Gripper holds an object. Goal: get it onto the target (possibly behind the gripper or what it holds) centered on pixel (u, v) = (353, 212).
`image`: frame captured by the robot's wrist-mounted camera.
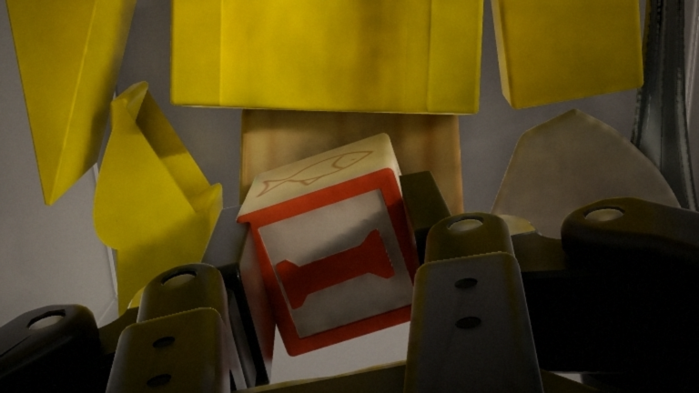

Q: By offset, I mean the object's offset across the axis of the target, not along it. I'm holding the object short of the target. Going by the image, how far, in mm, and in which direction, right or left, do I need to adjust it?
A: 2.5 mm, right

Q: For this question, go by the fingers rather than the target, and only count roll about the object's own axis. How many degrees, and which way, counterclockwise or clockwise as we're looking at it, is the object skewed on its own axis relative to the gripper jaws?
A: 8 degrees counterclockwise

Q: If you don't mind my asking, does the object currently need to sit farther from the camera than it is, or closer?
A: farther

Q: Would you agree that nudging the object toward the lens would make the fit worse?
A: Yes

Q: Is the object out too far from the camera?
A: No

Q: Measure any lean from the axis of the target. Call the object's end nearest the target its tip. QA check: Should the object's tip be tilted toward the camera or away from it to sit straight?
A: The tip should be tilted 5° toward the camera.

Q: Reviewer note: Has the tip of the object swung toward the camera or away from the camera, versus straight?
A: The tip has swung 5° away from the camera.

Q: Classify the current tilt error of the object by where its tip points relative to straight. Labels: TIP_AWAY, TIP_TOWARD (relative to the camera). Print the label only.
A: TIP_AWAY
